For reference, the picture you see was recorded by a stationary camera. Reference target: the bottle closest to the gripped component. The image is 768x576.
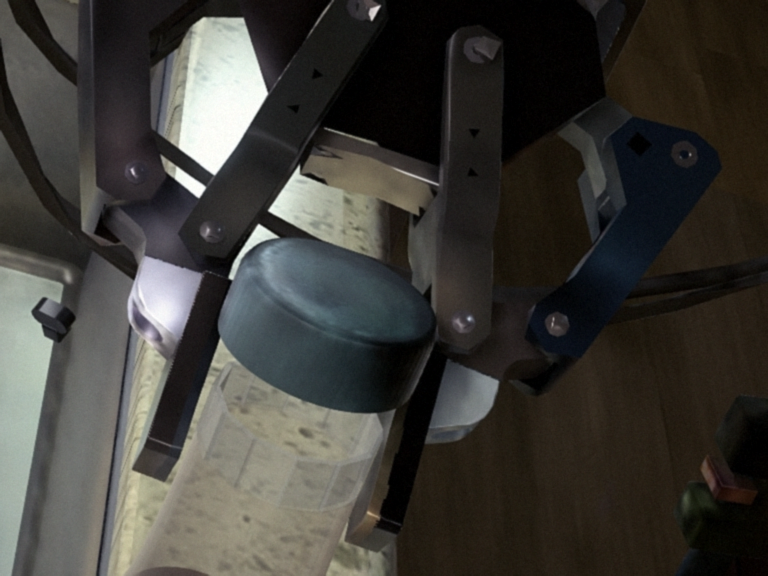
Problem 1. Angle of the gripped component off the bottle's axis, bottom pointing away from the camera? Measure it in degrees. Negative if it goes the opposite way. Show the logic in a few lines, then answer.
If it were straight, the gripped component would be seen about 60° from end-on
It's seen about 64° from end-on
Its top leans 64 - 60 = 4° away from the camera, so its bottom points towards the camera
Answer: -4
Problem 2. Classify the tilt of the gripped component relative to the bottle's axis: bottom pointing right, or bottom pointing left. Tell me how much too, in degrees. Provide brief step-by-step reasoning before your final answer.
Bottom at [315, 355]
10 mm back along its center line: [332, 312]
If it were straight, that would be at [332, 313]
The difference has a component of 0.0 px left
At about 5.16 px/mm, that's 0.0 / 5.16 = 0.0 mm
Its top leans asin(0.0 / 10) = 0° that way
Answer: 0 degrees
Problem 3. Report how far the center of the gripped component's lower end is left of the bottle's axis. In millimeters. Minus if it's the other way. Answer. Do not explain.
+1.0
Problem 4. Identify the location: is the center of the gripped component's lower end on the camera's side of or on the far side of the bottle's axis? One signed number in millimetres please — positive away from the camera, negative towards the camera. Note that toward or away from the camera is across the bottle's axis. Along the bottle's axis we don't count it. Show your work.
Bottom at [315, 355], bottle at [299, 408]
Gap along the axis ≈ 10.8 mm
Pushed straight on, it lands at [297, 399]
Its miss has a component of 8.7 px away from the camera
Scale that way ≈ 2.65 px/mm
Offset = 8.7 / 2.65 = 3.3 mm
Answer: +3.3
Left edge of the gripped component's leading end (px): [217, 315]
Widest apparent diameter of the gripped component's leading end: 208 px
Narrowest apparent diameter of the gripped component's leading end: 94 px
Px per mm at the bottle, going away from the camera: 2.7
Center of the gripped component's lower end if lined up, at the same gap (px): [317, 364]
